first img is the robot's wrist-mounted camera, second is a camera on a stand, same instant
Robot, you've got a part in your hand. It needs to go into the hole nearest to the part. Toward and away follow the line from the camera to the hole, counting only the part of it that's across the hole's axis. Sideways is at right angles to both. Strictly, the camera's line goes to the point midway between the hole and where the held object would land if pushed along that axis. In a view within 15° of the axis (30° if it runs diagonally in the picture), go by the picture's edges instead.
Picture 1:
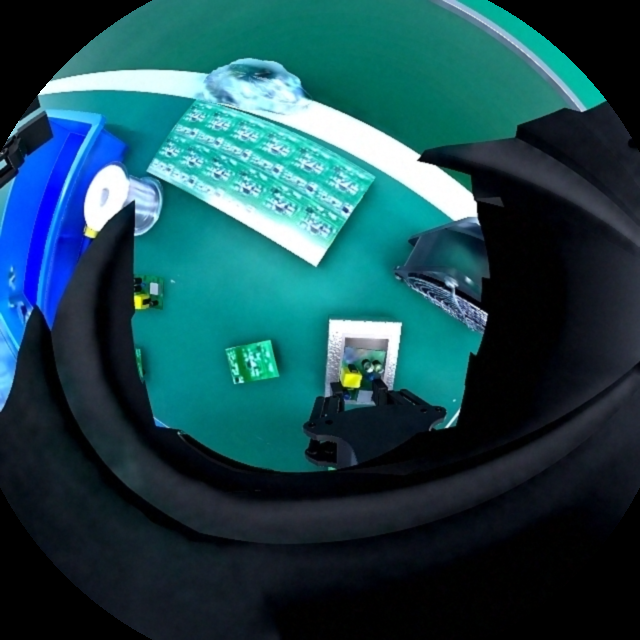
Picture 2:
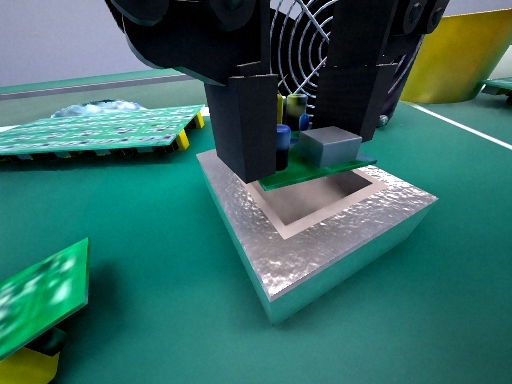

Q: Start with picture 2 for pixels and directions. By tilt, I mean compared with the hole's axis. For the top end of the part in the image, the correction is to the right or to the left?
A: left
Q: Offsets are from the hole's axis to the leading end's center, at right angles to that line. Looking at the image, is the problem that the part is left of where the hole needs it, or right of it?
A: It's left of it.
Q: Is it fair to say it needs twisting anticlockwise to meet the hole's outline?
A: Yes
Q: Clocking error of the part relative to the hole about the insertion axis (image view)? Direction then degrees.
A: CW 6 deg
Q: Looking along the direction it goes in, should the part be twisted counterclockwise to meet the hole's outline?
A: Yes.
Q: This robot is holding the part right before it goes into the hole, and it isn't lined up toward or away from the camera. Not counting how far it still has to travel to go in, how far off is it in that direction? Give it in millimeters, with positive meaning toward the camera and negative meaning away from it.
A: +6.2 mm
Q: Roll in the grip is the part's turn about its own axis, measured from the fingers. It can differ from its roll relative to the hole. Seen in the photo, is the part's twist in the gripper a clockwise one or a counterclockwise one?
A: It's a clockwise twist.
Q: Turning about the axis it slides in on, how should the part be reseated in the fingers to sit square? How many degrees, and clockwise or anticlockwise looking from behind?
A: 10 degrees anticlockwise
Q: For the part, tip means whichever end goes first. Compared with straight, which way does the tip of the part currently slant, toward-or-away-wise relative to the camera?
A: Toward the camera
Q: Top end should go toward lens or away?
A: toward
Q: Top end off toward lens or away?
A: away
